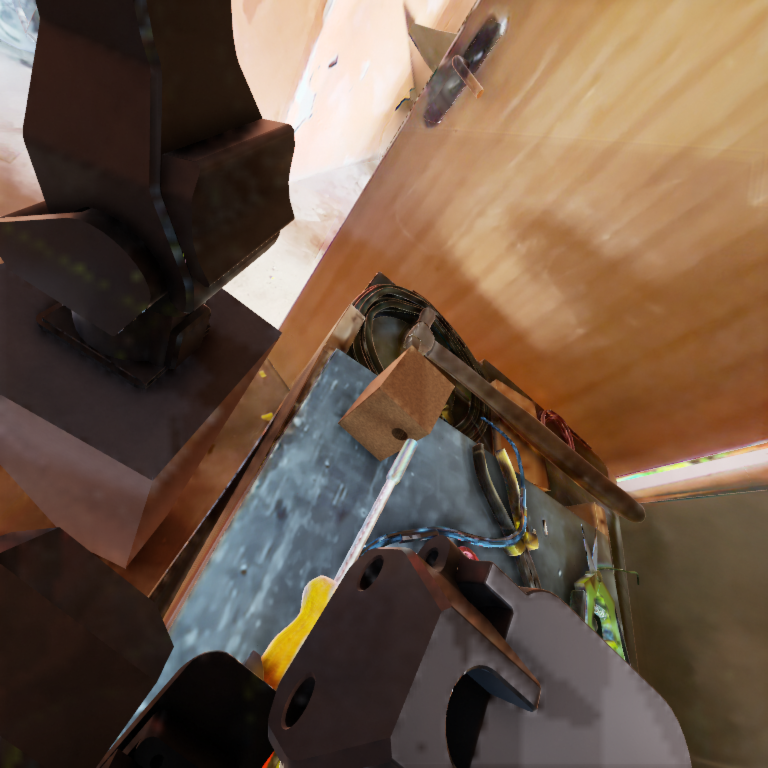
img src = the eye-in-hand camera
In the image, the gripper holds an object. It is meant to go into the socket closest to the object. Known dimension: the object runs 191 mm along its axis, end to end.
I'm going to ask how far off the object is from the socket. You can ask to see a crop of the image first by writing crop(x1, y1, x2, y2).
crop(370, 410, 470, 510)
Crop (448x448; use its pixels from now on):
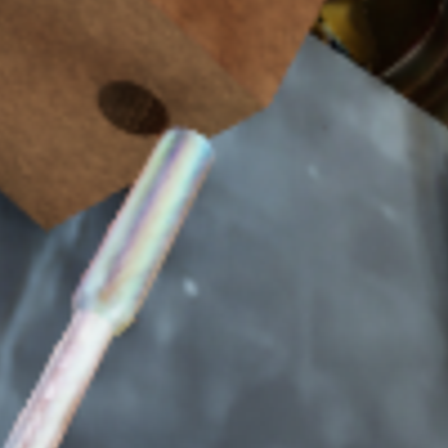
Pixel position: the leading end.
[188, 146]
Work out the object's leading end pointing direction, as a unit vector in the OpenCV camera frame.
[0.44, -0.58, 0.68]
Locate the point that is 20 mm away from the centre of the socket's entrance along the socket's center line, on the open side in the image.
[77, 200]
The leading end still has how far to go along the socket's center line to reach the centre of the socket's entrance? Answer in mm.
7.1 mm
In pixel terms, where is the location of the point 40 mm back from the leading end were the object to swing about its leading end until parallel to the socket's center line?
[72, 355]
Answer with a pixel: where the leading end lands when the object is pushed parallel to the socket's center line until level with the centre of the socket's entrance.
[206, 114]
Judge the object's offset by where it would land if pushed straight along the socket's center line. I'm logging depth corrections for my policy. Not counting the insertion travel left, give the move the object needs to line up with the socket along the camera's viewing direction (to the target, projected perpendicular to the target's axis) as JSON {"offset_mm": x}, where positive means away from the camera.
{"offset_mm": 8.5}
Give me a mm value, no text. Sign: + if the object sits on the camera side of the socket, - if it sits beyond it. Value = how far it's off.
8.5
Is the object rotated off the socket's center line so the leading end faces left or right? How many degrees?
0 deg
